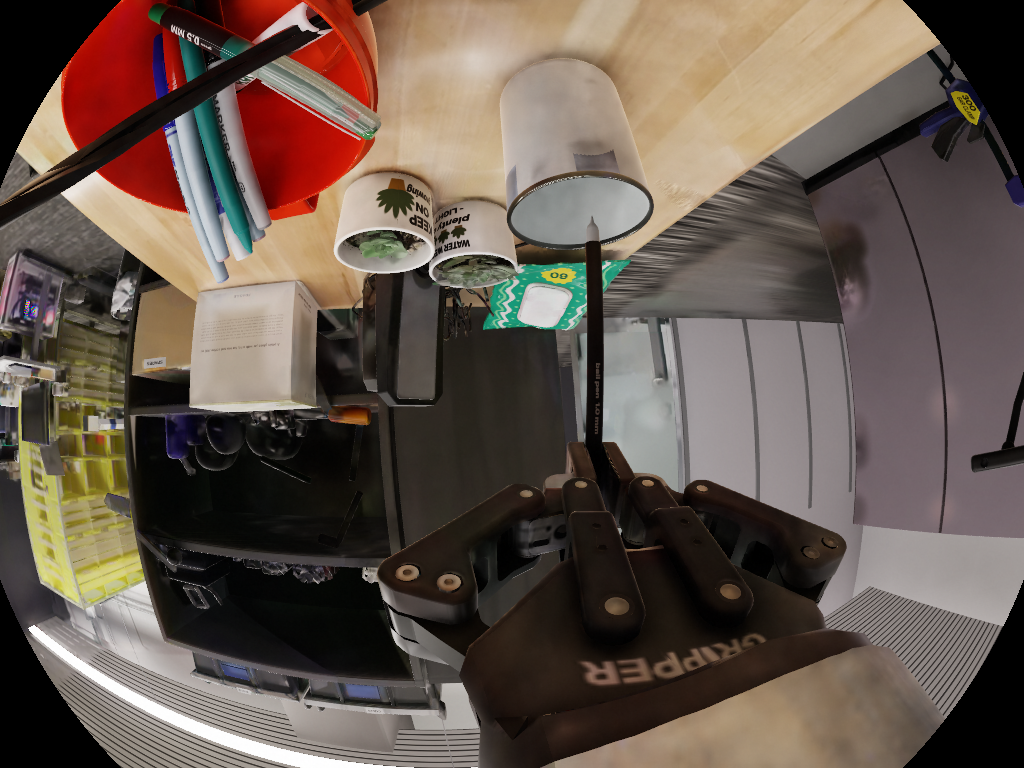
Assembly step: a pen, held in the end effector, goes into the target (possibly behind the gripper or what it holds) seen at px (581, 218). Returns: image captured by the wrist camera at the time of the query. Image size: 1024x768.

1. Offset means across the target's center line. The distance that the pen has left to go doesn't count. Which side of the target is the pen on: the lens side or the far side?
the lens side
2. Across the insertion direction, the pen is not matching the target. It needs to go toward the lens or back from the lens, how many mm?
Back from the lens, 7.5 mm.
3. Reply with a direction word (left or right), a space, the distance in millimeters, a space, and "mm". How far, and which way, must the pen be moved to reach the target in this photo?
left 5.2 mm
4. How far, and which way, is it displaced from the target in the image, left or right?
5.2 mm right
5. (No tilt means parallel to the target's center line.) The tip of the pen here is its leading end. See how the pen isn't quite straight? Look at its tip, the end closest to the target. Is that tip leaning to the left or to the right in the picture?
Right
